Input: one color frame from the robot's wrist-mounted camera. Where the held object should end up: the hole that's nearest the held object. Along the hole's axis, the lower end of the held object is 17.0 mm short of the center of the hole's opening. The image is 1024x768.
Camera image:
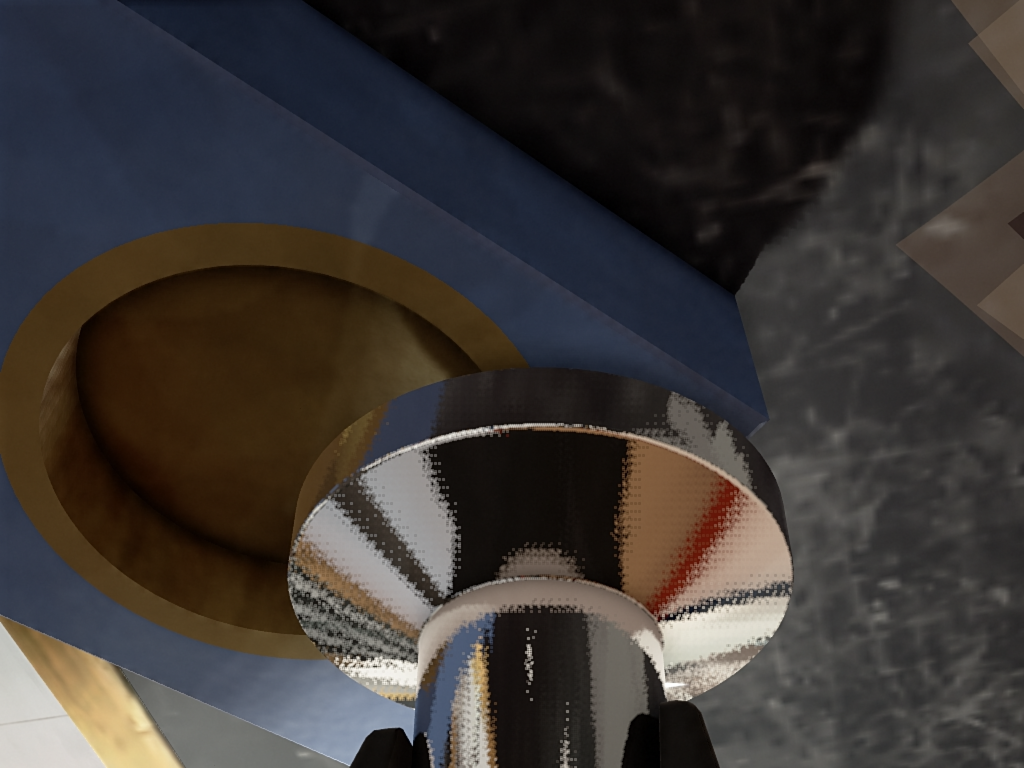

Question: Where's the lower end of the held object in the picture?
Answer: [539, 544]
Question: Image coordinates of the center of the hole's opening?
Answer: [282, 472]
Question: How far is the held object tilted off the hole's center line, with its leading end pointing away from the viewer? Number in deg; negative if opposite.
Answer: -8
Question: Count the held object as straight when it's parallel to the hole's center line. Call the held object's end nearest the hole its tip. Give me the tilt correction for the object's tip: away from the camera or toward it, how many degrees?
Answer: Away from the camera, 8°
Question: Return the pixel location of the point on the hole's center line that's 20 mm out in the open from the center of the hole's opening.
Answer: [251, 583]
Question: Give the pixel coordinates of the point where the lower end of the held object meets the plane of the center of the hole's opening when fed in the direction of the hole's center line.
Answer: [538, 452]
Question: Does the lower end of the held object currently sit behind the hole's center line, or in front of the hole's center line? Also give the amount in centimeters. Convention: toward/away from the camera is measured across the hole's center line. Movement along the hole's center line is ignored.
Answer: 0.92 cm in front
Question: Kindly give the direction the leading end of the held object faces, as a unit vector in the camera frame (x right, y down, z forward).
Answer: [0.01, -0.69, 0.73]
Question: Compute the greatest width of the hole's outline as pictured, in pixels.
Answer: 485
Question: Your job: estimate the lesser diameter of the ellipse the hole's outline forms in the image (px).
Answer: 361
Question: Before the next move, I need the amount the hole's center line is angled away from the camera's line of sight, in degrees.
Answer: 42
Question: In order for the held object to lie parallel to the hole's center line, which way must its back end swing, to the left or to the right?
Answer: Left
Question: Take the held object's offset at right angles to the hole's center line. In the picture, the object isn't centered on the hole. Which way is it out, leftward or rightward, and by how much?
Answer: Rightward, 32.6 mm
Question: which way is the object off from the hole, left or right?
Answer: right
